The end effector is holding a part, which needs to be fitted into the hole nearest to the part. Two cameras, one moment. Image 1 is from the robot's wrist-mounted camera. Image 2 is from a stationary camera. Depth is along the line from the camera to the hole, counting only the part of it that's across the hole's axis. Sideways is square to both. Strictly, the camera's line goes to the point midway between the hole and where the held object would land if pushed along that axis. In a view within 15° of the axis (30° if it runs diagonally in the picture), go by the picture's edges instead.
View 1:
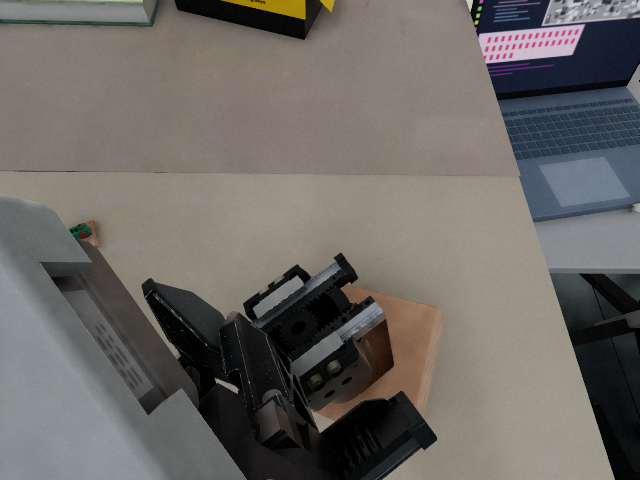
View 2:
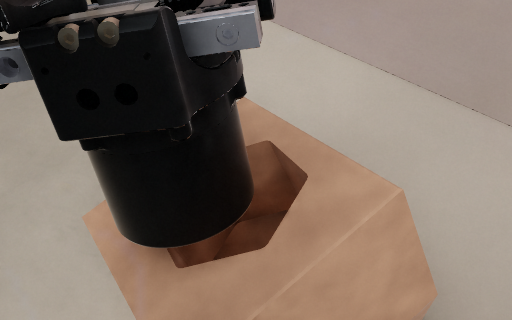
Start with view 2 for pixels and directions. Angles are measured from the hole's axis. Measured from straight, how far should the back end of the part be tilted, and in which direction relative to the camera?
3°, toward the camera
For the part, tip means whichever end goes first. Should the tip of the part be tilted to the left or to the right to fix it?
The tip should be tilted to the right.
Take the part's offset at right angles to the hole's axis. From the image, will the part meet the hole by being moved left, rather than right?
No
